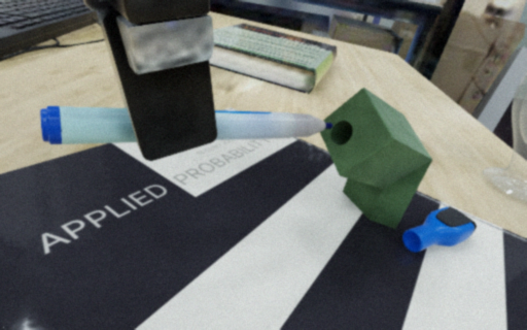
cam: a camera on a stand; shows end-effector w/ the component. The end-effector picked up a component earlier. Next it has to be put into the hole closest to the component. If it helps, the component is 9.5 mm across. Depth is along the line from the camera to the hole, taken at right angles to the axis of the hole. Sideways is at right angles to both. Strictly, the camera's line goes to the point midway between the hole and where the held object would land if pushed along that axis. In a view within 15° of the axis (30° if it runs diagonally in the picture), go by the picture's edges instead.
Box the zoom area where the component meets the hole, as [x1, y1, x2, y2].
[240, 50, 390, 200]
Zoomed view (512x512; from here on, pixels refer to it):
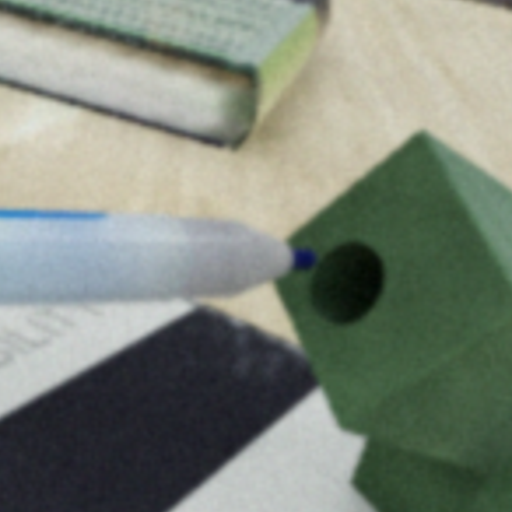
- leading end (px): [313, 259]
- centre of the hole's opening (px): [346, 283]
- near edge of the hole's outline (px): [378, 298]
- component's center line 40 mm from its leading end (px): [21, 259]
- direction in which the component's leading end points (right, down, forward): [0.84, -0.06, 0.54]
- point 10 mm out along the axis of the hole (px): [301, 262]
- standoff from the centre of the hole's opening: 11.2 mm
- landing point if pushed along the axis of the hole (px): [363, 282]

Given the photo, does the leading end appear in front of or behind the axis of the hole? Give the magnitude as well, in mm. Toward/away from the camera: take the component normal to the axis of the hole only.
in front, 2.4 mm

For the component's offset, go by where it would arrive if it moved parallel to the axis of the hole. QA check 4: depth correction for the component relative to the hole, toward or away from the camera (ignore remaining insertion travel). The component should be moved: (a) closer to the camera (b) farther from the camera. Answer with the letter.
b

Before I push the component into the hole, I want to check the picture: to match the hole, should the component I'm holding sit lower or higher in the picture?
lower

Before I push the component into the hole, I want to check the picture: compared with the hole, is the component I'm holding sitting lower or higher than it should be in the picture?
higher

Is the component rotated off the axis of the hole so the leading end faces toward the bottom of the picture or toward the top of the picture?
up

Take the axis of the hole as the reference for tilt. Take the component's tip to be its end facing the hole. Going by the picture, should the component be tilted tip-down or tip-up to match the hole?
tip-down
